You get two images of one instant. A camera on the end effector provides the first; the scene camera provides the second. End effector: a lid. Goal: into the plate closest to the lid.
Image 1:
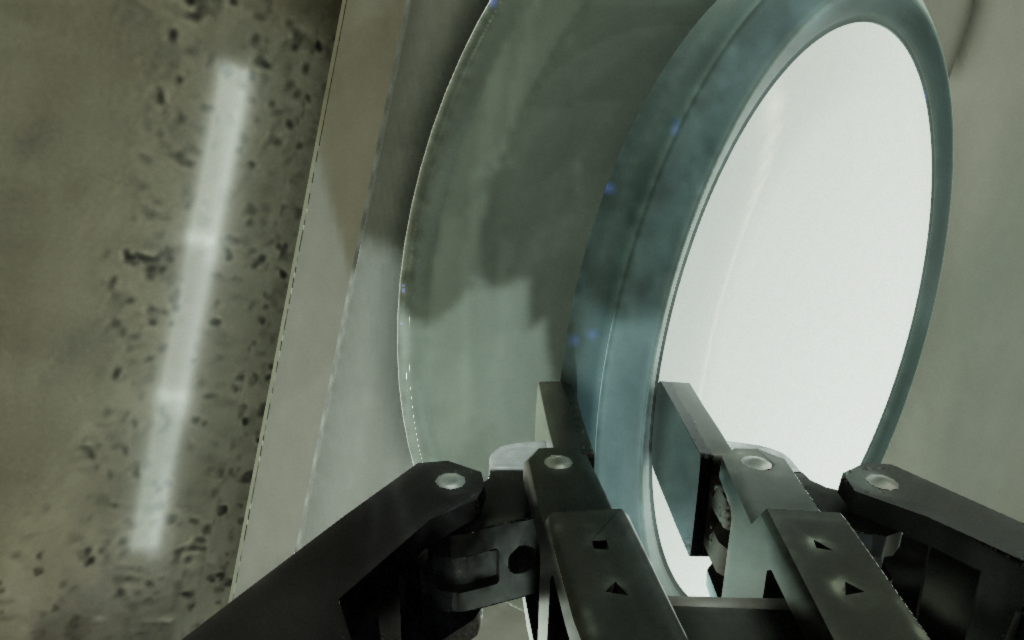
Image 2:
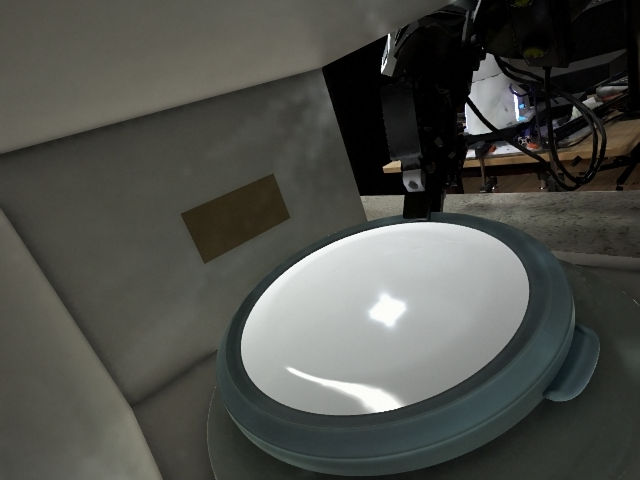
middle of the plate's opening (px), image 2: [401, 335]
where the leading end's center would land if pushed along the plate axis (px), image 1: [732, 293]
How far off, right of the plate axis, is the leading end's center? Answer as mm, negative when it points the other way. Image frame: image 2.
-7.5
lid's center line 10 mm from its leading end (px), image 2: [377, 296]
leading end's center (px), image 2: [381, 308]
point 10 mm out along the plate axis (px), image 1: [762, 273]
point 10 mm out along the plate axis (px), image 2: [397, 323]
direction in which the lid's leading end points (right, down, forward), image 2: [0.34, 0.85, 0.41]
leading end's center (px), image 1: [784, 309]
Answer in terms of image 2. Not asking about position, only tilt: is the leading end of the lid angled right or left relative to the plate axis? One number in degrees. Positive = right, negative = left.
+1.4
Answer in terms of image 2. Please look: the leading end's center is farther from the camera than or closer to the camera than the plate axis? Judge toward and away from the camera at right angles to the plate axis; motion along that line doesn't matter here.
farther
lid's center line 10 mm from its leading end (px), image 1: [814, 315]
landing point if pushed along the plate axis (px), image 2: [389, 333]
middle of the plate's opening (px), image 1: [737, 266]
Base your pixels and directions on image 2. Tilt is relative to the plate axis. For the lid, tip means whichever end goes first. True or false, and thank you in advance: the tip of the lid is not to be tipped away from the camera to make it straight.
True
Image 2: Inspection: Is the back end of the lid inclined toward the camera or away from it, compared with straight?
The back end is inclined 5.6° toward the camera.
